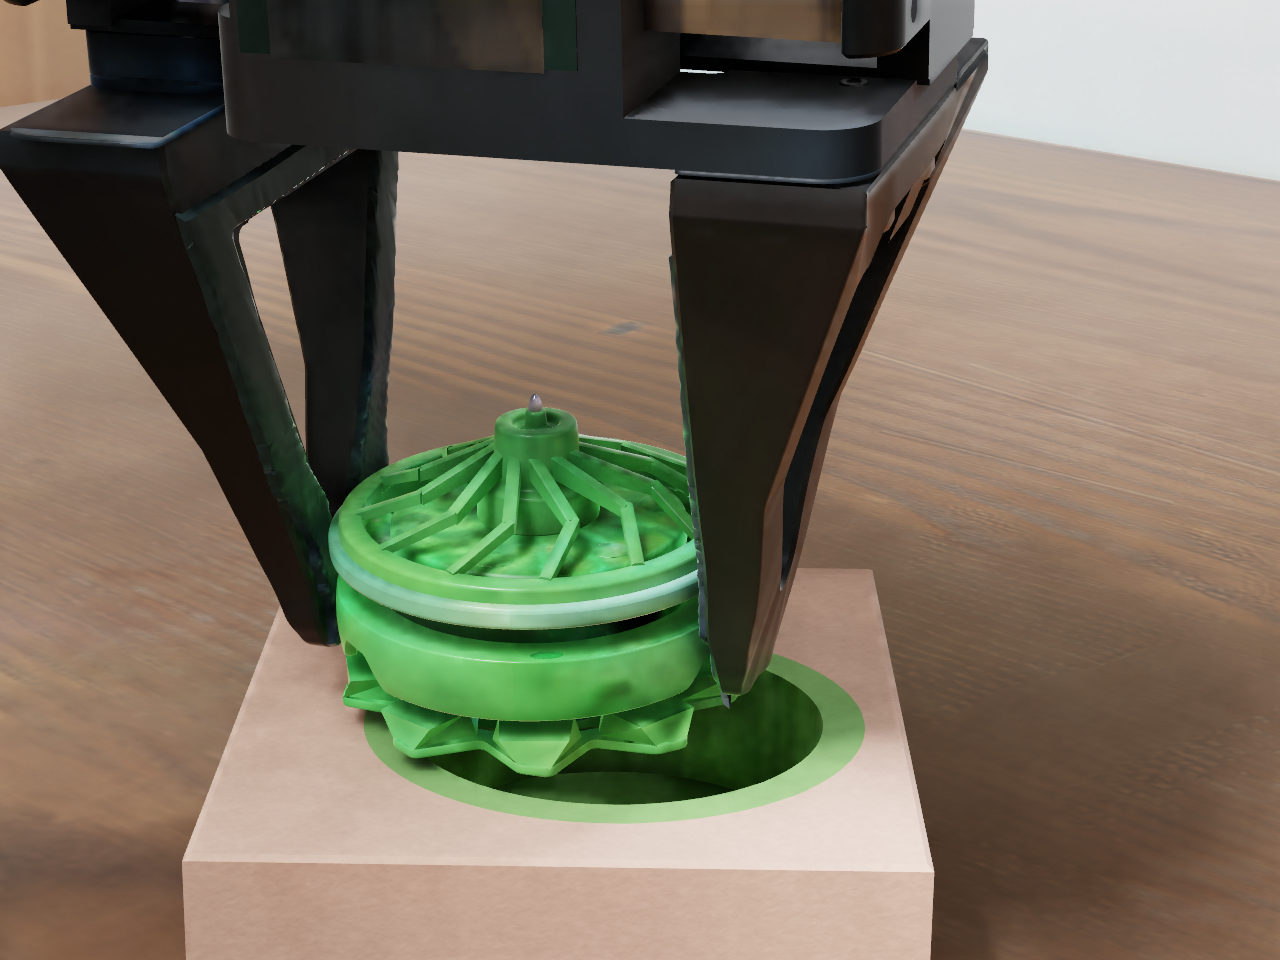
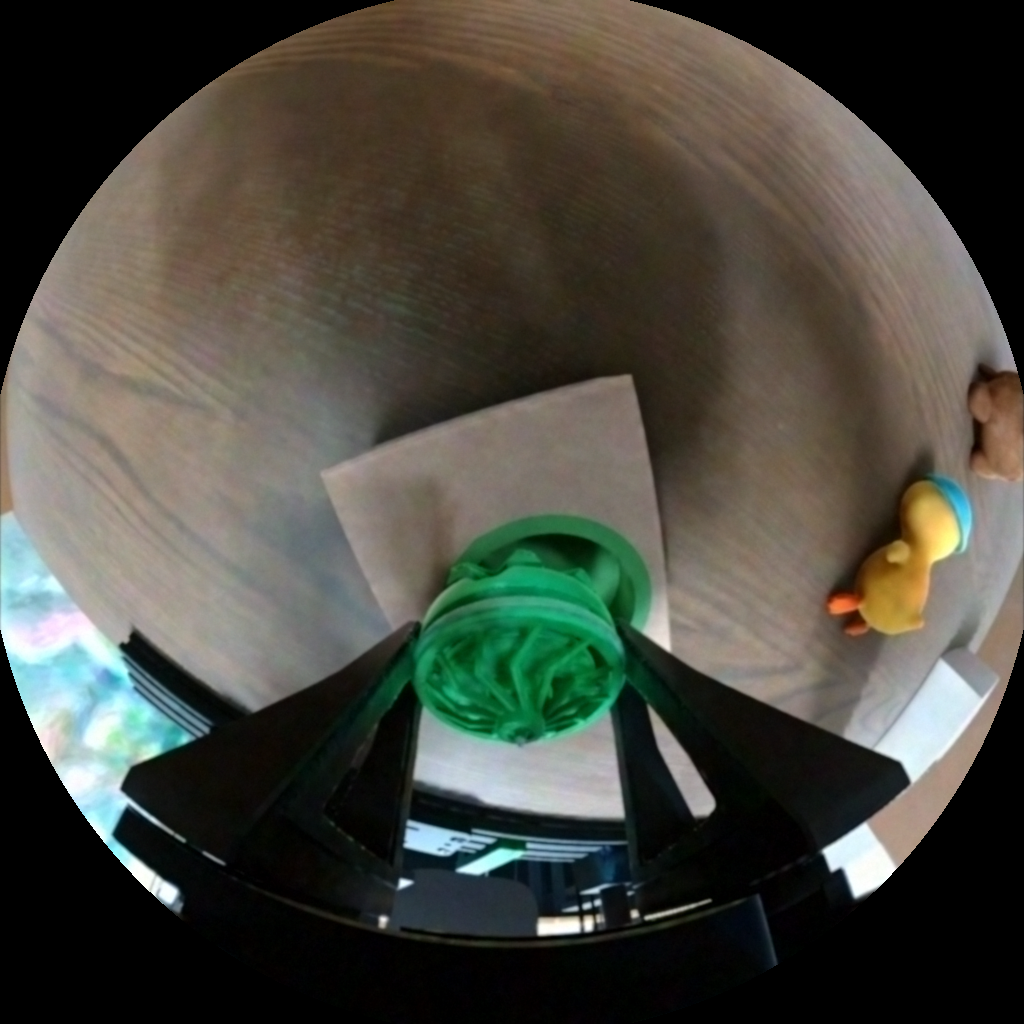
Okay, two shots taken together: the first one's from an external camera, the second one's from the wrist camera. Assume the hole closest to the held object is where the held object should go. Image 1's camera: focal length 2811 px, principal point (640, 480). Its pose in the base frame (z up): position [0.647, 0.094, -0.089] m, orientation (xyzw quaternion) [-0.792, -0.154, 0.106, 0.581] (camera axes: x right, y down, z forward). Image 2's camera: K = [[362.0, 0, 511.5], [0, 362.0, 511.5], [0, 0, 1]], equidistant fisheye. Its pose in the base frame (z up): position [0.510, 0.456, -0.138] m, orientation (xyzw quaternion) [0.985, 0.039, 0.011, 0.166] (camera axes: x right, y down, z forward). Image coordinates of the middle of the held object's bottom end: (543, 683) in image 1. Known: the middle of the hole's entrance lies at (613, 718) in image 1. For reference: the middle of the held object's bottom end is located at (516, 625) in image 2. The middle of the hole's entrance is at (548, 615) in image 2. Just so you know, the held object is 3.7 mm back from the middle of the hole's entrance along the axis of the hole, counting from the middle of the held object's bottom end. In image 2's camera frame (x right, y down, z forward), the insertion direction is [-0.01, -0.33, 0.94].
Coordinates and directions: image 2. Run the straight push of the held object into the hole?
Not yet. Tilt the held object's tail end 5° toward the viewer, pivoting on its leading end. Move the held object 9.1 mm to the right. Then push it straight in.
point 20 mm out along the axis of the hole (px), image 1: (615, 566)
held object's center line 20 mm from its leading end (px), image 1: (538, 536)
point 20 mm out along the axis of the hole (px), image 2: (555, 662)
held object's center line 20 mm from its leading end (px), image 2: (518, 680)
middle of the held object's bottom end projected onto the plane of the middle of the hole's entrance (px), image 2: (516, 617)
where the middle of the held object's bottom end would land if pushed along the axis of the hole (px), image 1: (543, 710)

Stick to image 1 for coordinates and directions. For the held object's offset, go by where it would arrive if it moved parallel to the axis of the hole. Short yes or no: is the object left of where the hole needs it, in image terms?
Yes
